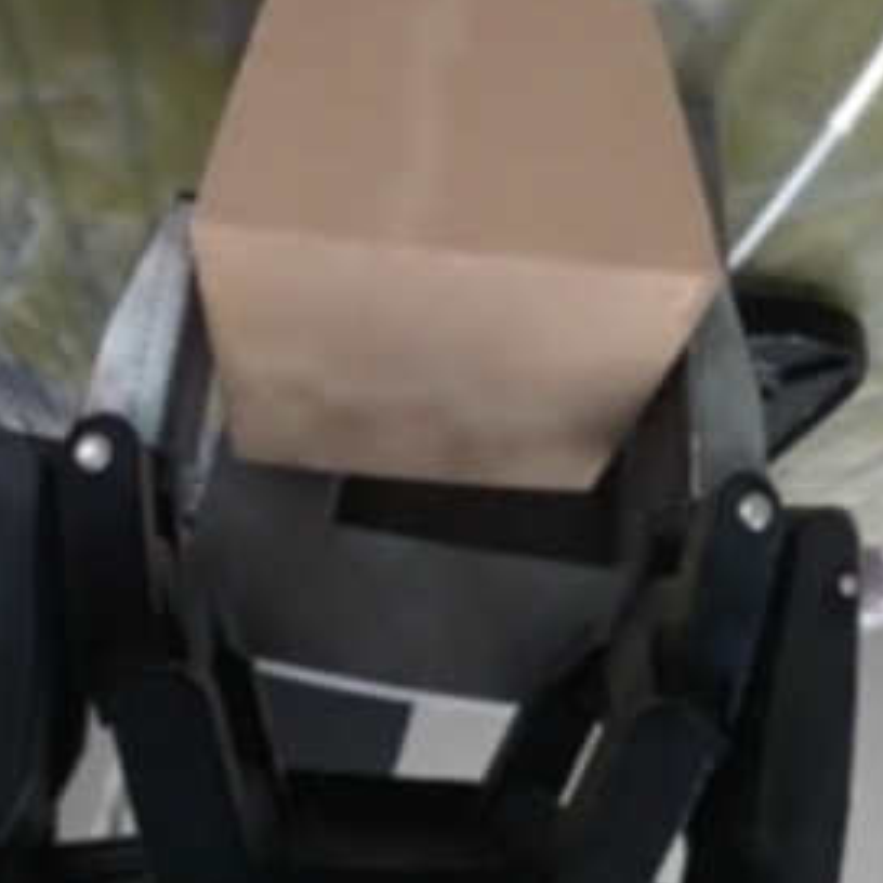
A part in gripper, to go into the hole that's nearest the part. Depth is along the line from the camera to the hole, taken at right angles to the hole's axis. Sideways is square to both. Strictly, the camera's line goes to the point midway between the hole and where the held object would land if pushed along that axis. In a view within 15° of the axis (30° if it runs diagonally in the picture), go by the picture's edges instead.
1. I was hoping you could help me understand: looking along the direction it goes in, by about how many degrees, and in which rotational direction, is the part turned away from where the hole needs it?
6° counterclockwise
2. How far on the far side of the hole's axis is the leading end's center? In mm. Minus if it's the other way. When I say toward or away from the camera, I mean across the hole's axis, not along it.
3.1
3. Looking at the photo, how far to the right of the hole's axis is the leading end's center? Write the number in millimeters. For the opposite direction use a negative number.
-21.3
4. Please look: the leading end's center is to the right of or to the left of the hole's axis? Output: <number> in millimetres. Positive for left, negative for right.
21.3
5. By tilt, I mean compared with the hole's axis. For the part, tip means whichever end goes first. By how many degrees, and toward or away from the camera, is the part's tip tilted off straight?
6 degrees, toward the camera.
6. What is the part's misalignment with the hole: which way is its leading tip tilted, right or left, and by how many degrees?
Right, 2 degrees
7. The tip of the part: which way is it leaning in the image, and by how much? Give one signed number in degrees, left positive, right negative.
-2°
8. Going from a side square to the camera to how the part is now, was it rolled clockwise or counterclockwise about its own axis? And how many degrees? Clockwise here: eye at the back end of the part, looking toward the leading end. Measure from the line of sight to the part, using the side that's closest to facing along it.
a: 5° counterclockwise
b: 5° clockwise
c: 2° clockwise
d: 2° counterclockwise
a
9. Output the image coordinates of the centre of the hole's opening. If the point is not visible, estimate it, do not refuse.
[521, 396]
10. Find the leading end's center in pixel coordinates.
[423, 335]
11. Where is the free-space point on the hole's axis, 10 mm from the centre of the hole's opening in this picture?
[532, 374]
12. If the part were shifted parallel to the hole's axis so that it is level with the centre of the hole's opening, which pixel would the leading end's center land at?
[420, 345]
